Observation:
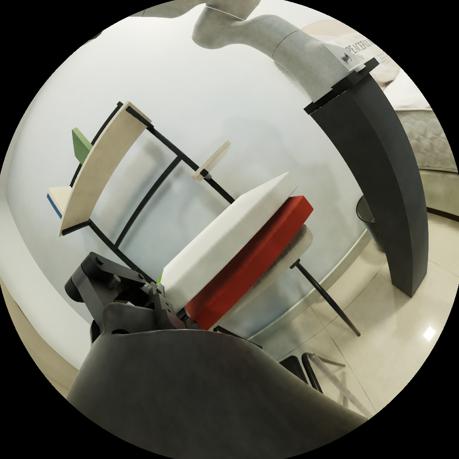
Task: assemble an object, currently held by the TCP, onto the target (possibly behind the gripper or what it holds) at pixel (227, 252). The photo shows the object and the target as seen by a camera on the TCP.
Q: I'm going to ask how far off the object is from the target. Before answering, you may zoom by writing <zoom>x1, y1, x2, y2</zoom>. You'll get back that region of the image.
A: <zoom>160, 130, 440, 410</zoom>
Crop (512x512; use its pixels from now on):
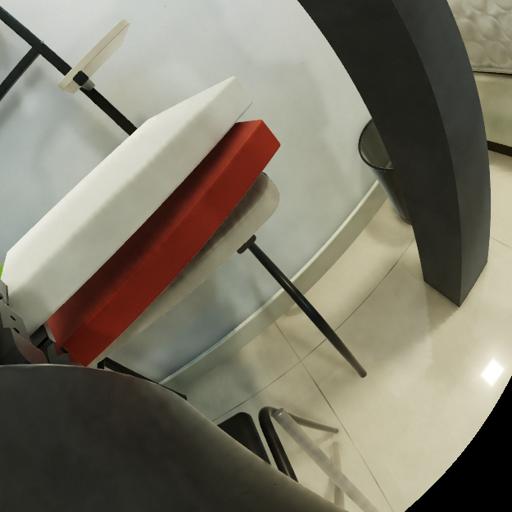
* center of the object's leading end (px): (117, 202)
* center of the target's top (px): (123, 223)
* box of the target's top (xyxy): [33, 117, 262, 372]
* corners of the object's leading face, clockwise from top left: (23, 269), (161, 135), (254, 102), (25, 341)
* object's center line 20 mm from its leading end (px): (100, 183)
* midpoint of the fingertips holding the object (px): (10, 314)
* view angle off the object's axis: 76.1 degrees
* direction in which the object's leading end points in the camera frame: [0.64, 0.74, 0.21]
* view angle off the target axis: 72.5 degrees
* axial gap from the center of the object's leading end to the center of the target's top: 14.3 mm
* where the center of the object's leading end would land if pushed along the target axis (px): (131, 214)
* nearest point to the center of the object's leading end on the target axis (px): (109, 211)
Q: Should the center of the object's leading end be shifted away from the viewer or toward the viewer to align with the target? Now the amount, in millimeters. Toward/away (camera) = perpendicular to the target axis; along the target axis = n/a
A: Hard to tell from this view: somewhere between 2.0 mm toward and 9.0 mm away. I'd look again from closer, or from another side.
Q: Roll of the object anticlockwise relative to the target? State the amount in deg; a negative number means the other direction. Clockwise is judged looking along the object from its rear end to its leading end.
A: 10.9
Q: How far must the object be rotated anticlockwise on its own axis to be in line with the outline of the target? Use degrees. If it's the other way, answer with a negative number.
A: -10.9
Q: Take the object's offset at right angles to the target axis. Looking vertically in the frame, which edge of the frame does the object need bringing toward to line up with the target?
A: The bottom edge
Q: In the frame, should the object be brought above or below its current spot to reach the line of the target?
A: Below
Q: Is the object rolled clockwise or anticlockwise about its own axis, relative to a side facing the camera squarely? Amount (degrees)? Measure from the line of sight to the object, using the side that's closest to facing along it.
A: anticlockwise, 11.4 degrees
